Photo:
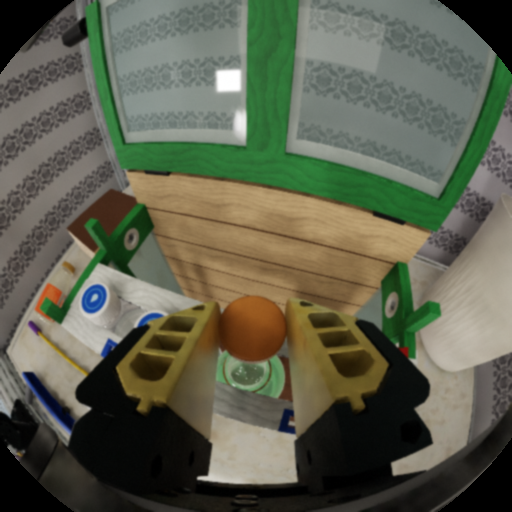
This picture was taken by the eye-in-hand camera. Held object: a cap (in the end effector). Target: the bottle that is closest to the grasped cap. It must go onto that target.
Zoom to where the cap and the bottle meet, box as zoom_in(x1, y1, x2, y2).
zoom_in(180, 280, 320, 420)
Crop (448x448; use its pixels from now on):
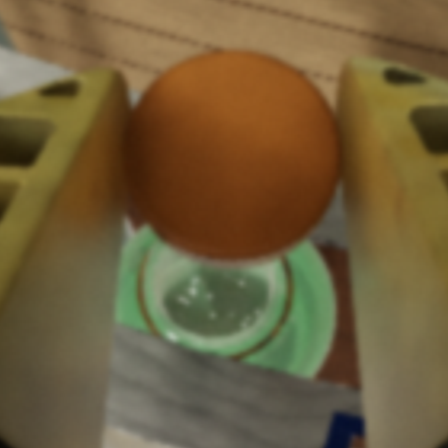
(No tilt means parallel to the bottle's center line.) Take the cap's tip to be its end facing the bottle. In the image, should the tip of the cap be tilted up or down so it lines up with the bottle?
down
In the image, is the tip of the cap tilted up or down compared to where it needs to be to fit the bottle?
up
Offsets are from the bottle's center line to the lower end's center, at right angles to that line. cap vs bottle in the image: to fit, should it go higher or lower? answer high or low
low
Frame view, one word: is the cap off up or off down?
up
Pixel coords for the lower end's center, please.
(233, 168)
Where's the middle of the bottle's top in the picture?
(213, 278)
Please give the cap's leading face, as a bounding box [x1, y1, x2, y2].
[131, 74, 334, 268]
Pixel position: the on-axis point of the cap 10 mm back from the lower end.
(232, 153)
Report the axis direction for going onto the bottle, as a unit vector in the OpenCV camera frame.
[-0.02, 0.61, 0.79]
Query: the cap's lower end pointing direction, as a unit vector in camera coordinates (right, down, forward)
[0.00, 0.53, 0.85]
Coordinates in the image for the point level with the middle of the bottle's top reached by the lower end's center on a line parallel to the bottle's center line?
(231, 209)
